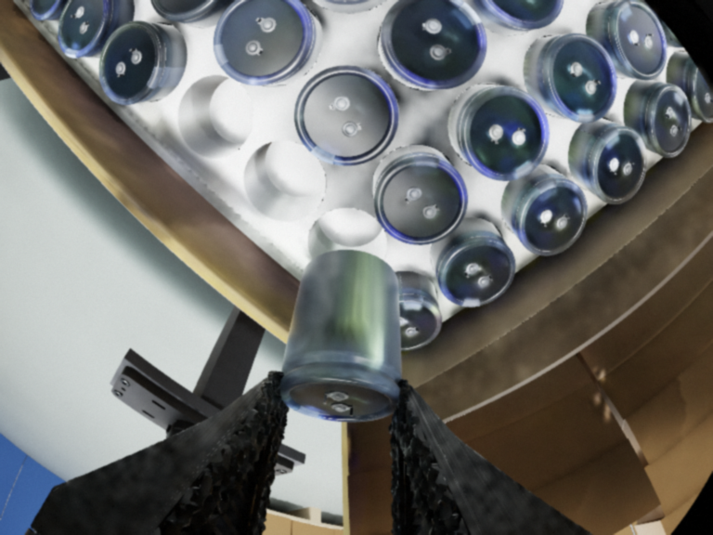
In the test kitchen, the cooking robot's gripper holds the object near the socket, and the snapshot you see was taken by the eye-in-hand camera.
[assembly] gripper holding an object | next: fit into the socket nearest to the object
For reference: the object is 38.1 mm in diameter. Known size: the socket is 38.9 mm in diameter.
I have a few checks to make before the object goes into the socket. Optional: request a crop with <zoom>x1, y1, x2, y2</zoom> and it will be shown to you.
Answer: <zoom>180, 120, 500, 440</zoom>
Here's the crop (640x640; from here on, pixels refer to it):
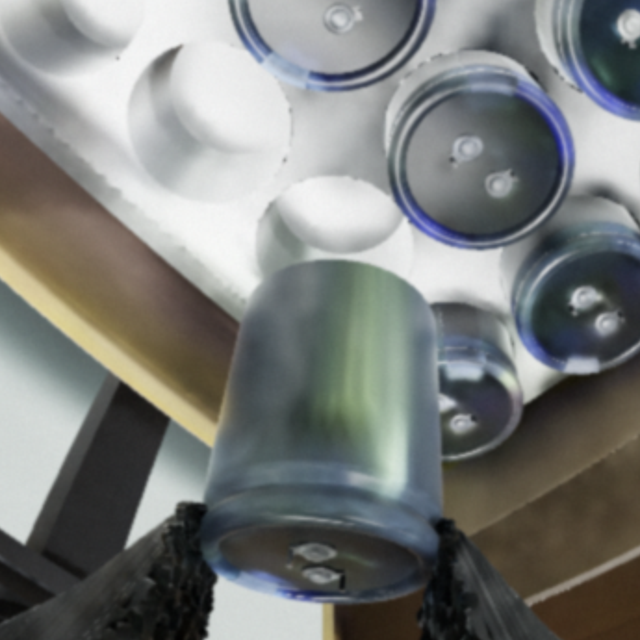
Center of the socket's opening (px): [333, 251]
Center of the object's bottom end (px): [338, 327]
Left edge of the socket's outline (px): [254, 241]
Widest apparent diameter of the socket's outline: 160 px
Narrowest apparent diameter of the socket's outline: 139 px
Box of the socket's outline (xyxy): [255, 176, 414, 317]
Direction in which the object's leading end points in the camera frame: [0.05, -0.71, 0.71]
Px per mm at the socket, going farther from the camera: 3.6
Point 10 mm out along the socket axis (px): [330, 272]
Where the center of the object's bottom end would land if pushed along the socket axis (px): [347, 245]

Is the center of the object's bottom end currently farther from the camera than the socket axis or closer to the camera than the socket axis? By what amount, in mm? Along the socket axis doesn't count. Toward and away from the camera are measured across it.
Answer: 2 mm closer

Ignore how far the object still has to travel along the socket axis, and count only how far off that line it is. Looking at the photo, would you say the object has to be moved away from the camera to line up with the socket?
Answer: Yes

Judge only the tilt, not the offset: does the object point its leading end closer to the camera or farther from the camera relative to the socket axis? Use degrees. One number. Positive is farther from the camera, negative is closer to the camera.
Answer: -12

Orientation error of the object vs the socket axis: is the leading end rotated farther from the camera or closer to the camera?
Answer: Closer
